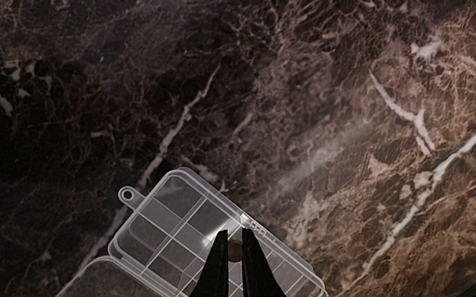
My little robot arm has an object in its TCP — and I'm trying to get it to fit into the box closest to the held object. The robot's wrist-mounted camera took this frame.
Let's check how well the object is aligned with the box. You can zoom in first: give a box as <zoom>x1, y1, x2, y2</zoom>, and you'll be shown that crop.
<zoom>150, 147, 300, 297</zoom>
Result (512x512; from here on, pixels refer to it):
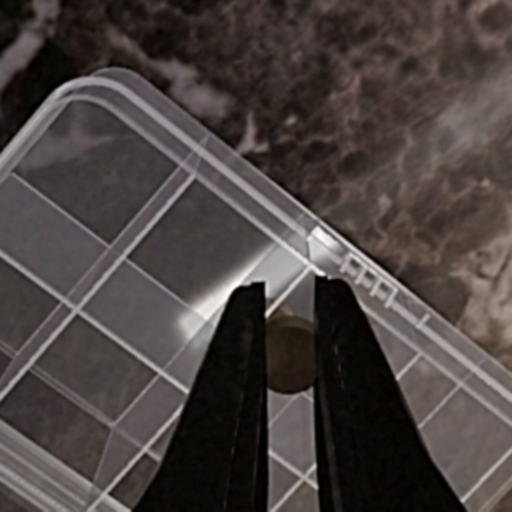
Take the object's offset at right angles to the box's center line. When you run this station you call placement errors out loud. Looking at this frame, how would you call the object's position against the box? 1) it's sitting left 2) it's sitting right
1
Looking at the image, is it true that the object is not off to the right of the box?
Yes
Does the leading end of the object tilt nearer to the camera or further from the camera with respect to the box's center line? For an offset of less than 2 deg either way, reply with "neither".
neither
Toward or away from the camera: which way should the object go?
Away from the camera
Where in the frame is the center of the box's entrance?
[307, 374]
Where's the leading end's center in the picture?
[289, 342]
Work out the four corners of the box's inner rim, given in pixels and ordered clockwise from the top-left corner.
[311, 268], [418, 352], [303, 474], [196, 395]
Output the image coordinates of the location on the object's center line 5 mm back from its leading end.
[289, 364]
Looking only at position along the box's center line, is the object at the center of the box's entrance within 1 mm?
Yes
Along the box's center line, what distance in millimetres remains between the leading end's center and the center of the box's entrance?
0.2 mm
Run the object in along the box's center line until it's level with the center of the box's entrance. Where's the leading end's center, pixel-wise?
[289, 341]
